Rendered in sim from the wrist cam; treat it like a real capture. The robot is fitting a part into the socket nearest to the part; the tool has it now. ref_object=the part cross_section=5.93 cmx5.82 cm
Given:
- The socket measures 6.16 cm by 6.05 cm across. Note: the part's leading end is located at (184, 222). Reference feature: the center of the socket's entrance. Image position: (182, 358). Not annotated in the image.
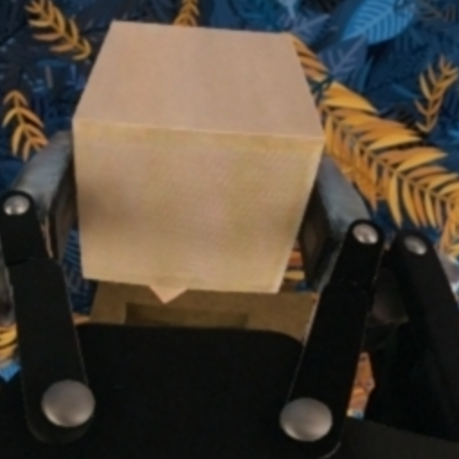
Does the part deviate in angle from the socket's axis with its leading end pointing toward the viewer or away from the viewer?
away
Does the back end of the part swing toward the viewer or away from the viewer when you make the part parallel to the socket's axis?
away
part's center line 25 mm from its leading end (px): (191, 167)
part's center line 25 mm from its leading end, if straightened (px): (190, 165)
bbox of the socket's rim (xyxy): [103, 301, 250, 418]
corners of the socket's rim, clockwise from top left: (125, 301), (248, 312), (250, 418), (103, 405)
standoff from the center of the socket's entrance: 89.4 mm
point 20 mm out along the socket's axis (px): (186, 335)
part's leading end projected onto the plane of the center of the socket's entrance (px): (169, 355)
